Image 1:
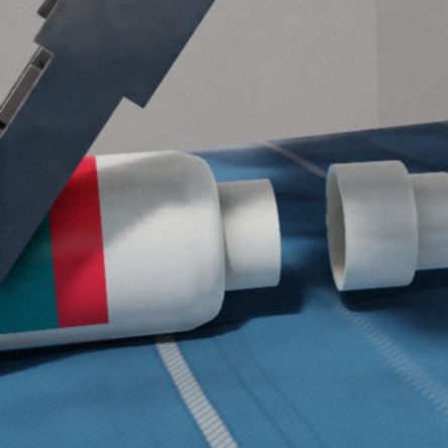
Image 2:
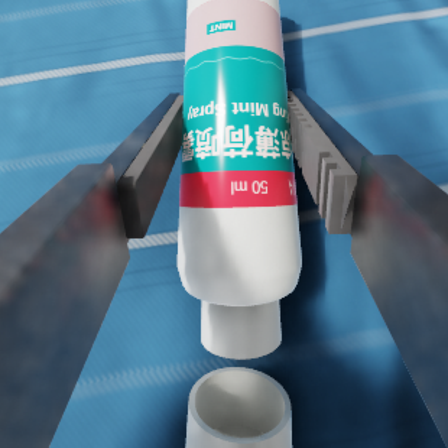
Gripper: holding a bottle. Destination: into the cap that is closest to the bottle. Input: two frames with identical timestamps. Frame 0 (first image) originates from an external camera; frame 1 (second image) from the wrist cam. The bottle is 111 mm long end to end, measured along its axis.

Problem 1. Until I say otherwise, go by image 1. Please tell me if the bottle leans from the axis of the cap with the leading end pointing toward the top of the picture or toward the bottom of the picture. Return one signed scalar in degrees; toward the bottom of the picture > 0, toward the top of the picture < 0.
-1.0
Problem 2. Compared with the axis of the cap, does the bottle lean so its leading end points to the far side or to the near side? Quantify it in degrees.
2.9° to the far side
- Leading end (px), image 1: (271, 232)
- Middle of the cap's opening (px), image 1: (335, 227)
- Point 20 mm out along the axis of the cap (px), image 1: (232, 234)
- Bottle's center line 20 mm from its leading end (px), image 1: (166, 241)
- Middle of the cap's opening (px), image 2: (239, 398)
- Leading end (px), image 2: (241, 335)
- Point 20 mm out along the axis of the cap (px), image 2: (241, 301)
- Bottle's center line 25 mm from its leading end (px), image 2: (238, 229)
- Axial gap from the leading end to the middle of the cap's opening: 12.4 mm
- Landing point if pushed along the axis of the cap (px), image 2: (239, 398)
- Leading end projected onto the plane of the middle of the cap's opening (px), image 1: (335, 227)
